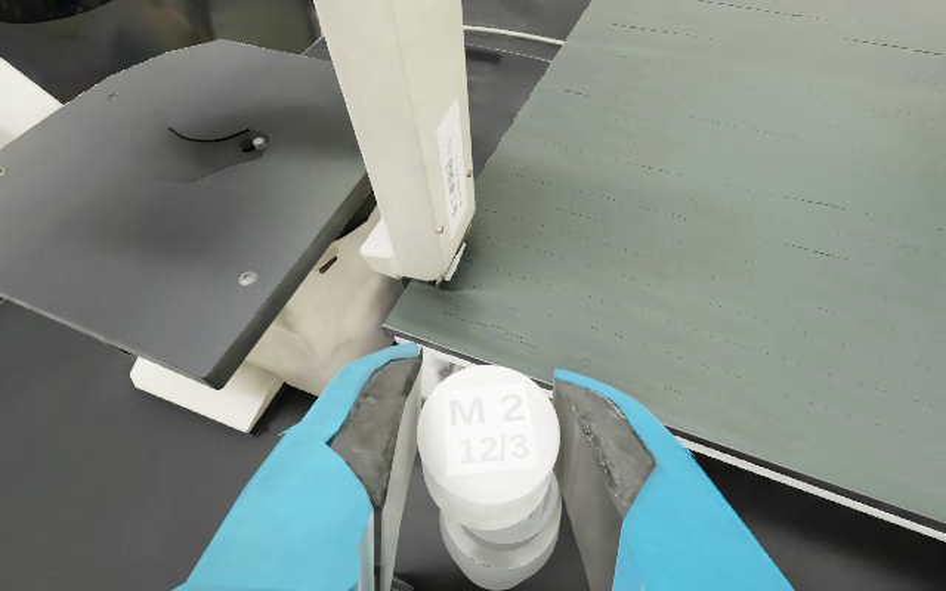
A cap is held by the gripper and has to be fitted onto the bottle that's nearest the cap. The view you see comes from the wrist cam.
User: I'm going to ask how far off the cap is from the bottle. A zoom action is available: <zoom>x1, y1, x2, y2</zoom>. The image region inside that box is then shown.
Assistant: <zoom>360, 341, 610, 591</zoom>
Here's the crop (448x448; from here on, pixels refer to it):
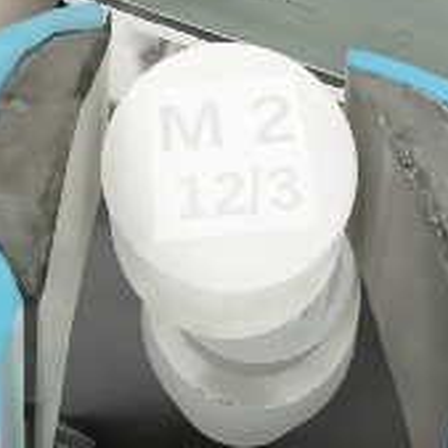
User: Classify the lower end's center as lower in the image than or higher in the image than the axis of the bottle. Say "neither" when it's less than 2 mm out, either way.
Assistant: higher
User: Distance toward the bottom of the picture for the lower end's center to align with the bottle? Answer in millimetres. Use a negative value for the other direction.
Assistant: 6
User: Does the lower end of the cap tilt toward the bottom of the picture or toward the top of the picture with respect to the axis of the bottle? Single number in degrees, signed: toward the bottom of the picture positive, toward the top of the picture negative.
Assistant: 3.4
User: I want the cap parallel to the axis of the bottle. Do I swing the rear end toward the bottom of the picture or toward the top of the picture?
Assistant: down
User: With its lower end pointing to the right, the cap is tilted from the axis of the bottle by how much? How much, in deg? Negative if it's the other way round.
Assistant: -0.9
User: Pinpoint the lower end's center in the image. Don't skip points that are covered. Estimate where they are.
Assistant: [226, 211]
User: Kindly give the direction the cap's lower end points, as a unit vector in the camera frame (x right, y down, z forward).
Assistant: [0.01, 0.62, 0.78]
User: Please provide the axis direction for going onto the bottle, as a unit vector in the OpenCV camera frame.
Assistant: [0.03, 0.57, 0.82]
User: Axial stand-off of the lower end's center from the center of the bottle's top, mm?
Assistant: Unclear from nearly end-on: about 0 to 13 mm. A side view would help.
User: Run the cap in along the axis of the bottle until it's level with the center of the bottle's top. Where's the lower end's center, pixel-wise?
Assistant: [226, 217]
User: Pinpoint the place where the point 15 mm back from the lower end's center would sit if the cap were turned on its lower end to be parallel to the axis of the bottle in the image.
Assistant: [226, 186]
